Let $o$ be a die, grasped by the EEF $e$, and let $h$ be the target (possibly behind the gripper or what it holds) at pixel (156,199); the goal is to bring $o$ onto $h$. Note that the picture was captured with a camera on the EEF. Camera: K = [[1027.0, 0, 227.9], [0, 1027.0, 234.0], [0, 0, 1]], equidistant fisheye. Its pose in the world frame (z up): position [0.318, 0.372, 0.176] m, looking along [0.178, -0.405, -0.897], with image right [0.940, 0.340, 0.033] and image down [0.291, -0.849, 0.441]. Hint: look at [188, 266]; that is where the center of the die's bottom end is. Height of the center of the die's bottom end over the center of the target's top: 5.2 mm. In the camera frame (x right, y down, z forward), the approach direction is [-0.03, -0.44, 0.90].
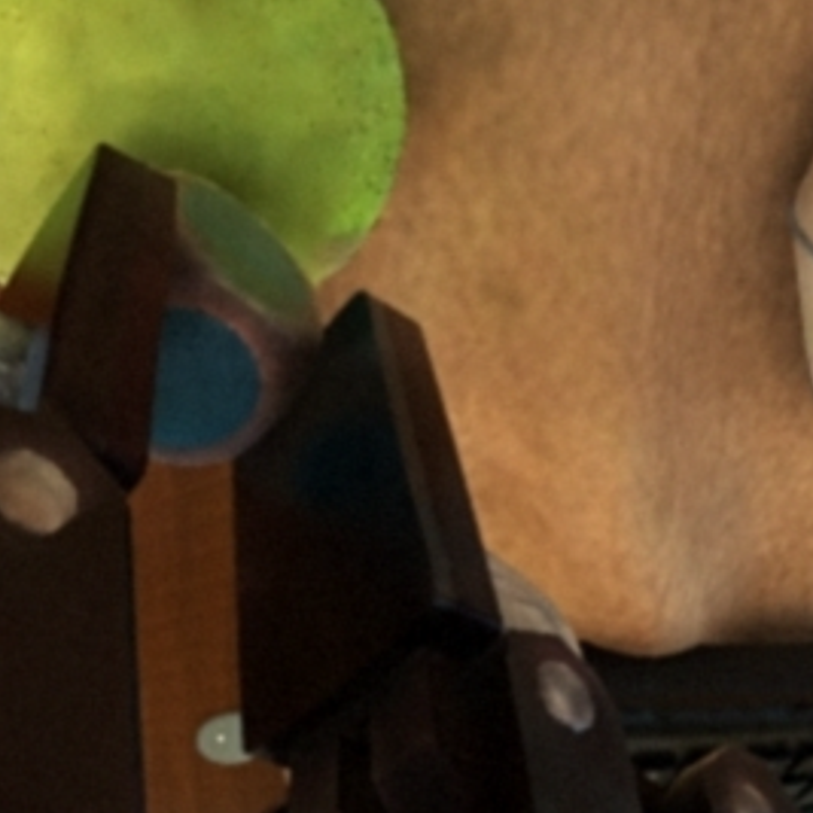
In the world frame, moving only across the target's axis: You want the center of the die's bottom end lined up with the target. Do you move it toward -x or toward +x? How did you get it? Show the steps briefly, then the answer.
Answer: Move to the right ≈ -3.6 mm, along [0.96, 0.29, 0.00]
Move away from the viewer ≈ -4.9 mm, along [0.29, -0.96, 0.00]
x: -3.6 × 0.96 + -4.9 × 0.29 = -4.9 mm
Final answer: -x

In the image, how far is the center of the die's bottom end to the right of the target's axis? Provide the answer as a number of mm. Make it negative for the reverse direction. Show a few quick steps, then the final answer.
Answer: Leading end at [188, 266], target at [156, 199]
Gap along the axis ≈ 5.2 mm
Pushed straight on, it lands at [188, 243]
Its miss has a component of 33.7 px to the right
Scale that way ≈ 9.49 px/mm
Offset = 33.7 / 9.49 = 3.6 mm
Final answer: 3.6

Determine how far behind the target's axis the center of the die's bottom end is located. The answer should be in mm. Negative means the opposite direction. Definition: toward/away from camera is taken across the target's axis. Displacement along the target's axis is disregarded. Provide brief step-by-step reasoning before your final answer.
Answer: Leading end at [188, 266], target at [156, 199]
Gap along the axis ≈ 5.2 mm
Pushed straight on, it lands at [188, 243]
Its miss has a component of 42.1 px away from the viewer
Scale that way ≈ 8.57 px/mm
Offset = 42.1 / 8.57 = 4.9 mm
Final answer: 4.9

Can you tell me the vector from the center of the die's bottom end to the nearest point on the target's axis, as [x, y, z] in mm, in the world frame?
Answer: [-4.8, 3.7, 0.0]

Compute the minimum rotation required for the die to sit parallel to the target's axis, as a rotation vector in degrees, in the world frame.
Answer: [0, -1, 0]

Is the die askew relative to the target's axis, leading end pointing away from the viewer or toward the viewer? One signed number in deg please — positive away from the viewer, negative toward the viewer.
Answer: 0

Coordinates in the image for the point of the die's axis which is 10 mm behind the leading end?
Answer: [190, 316]

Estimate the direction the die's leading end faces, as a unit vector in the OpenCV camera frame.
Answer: [-0.04, -0.45, 0.89]

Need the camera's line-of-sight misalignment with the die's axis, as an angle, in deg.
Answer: 28

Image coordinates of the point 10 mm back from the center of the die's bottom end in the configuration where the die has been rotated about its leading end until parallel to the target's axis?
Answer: [188, 316]
